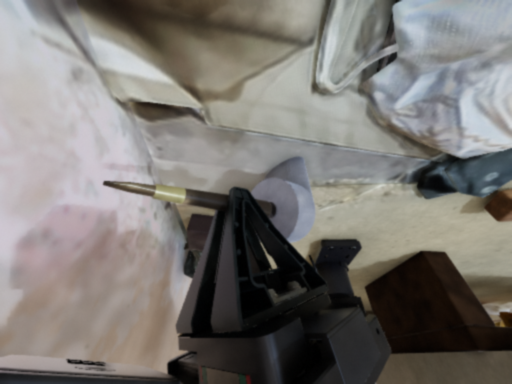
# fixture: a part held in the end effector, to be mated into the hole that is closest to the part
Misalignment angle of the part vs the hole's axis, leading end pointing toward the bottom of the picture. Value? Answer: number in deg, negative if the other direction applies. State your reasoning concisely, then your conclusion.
Leading end at [266, 209]
50 mm back along its center line: [213, 200]
If it were straight, that would be at [218, 204]
The difference has a component of 2.8 px toward the top of the picture
At about 1.55 px/mm, that's 2.8 / 1.55 = 1.8 mm
Its back end leans asin(1.8 / 50) = 2° that way, so its leading end points toward the bottom of the picture
So: 2

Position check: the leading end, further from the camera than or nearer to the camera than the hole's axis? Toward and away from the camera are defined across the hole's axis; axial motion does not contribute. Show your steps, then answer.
Leading end at [266, 209], hole at [269, 210]
Gap along the axis ≈ 10.9 mm
Pushed straight in, it lands at [274, 210]
Its miss has a component of 4.9 px nearer to the camera
Scale that way ≈ 0.9 px/mm
Offset = 4.9 / 0.9 = 5.4 mm
So: nearer

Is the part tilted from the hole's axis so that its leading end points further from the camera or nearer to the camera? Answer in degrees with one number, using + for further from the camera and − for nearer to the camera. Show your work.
If it were straight, the part would be seen about 38° from end-on
It's seen about 45° from end-on
Its back end leans 45 - 38 = 7° further from the camera, so its leading end points nearer to the camera
So: -7

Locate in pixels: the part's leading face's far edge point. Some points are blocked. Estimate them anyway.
[260, 208]

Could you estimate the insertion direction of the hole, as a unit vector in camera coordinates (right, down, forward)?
[0.66, 0.14, 0.74]

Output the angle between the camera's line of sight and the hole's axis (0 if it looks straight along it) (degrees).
37°

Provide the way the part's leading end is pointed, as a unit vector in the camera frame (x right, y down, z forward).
[0.74, 0.17, 0.65]
